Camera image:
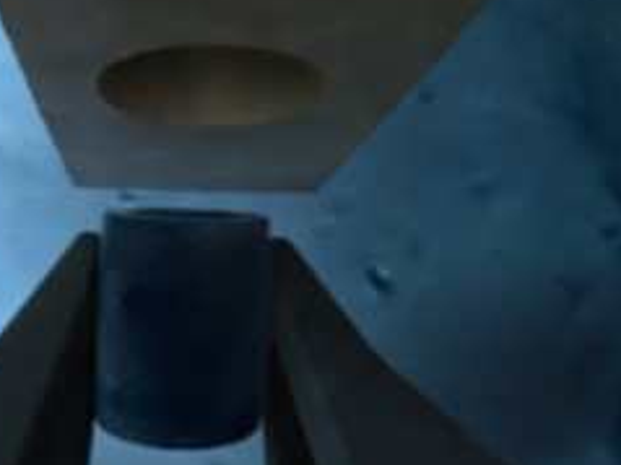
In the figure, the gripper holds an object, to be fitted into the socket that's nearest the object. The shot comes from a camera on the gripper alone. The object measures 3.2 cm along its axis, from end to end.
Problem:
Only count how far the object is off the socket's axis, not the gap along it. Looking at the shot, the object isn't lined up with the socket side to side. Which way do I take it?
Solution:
Right
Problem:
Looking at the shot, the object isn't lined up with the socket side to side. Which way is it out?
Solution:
Left
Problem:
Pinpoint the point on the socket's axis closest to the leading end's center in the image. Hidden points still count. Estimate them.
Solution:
(212, 183)
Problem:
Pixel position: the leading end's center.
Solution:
(185, 213)
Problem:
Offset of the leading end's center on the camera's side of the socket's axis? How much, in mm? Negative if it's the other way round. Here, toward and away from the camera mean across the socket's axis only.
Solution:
-20
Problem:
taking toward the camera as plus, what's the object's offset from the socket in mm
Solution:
-20 mm
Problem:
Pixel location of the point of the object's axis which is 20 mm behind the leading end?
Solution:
(180, 348)
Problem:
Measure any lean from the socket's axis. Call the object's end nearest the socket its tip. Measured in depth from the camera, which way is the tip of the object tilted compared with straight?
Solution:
Toward the camera
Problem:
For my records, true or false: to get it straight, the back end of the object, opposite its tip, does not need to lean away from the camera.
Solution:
True
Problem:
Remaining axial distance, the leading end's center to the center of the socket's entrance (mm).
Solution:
12 mm
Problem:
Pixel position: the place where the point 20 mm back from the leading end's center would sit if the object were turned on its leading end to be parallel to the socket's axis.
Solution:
(183, 353)
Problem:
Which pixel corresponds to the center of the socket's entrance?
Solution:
(213, 91)
